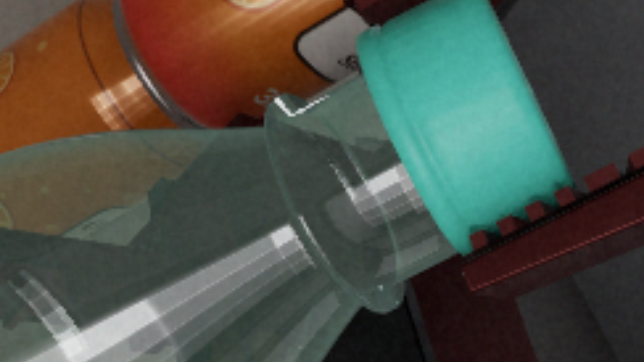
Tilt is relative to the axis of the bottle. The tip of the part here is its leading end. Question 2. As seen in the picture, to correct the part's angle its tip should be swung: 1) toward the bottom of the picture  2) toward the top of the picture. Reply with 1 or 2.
1

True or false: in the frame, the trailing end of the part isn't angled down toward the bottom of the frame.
False

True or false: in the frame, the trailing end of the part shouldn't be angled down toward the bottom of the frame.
True

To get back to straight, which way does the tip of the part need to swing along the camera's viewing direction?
Away from the camera

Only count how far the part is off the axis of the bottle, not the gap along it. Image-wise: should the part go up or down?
Down

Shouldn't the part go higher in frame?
No
